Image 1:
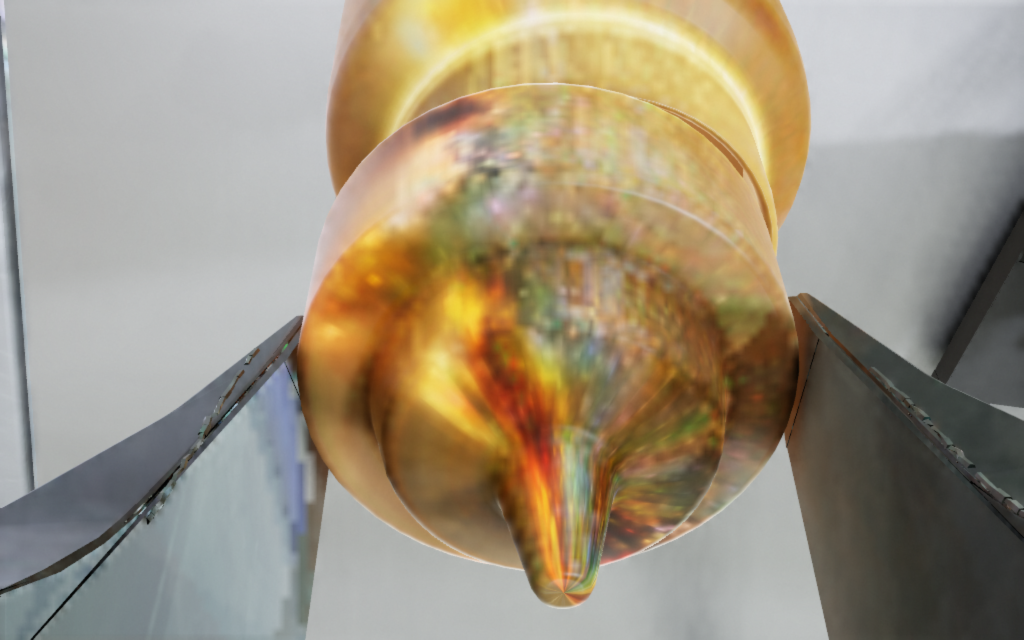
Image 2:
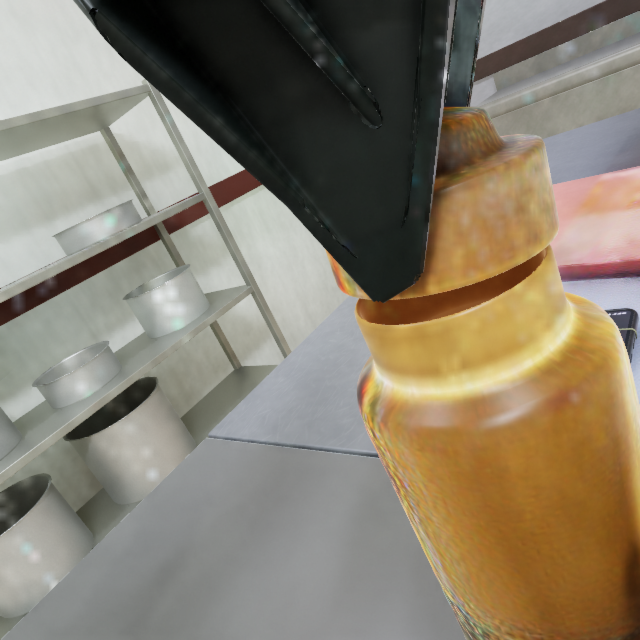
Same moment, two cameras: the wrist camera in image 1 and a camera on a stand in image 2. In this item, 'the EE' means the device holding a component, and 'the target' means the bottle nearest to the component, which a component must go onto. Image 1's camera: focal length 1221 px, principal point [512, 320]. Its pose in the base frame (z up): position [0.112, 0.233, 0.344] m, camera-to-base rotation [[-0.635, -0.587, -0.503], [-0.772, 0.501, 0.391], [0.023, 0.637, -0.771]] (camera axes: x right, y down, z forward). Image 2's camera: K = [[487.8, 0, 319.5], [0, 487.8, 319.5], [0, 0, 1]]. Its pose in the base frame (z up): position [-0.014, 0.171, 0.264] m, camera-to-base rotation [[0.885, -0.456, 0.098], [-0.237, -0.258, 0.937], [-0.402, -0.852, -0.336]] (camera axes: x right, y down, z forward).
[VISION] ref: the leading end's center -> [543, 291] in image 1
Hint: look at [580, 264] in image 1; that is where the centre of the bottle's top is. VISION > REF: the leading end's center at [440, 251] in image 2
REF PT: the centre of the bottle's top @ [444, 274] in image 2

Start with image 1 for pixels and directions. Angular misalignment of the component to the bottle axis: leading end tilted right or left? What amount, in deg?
0.7 degrees right
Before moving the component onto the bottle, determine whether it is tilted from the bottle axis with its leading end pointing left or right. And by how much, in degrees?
0.7 degrees right
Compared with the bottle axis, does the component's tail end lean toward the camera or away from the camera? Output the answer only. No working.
Toward
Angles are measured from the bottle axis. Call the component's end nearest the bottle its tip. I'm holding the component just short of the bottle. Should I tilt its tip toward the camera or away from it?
Toward the camera.
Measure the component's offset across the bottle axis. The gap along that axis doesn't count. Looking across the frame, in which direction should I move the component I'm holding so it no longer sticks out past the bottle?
To the right.
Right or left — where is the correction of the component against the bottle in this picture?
Right
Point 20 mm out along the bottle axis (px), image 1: [591, 367]
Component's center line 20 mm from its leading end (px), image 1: [547, 389]
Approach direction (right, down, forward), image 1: [-0.02, -0.64, 0.77]
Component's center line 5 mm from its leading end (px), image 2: [435, 233]
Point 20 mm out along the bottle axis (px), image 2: [419, 202]
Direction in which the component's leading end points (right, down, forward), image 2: [0.33, 0.87, 0.36]
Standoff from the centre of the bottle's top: 4.8 mm
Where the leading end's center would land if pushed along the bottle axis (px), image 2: [445, 267]
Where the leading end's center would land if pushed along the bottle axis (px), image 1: [541, 268]
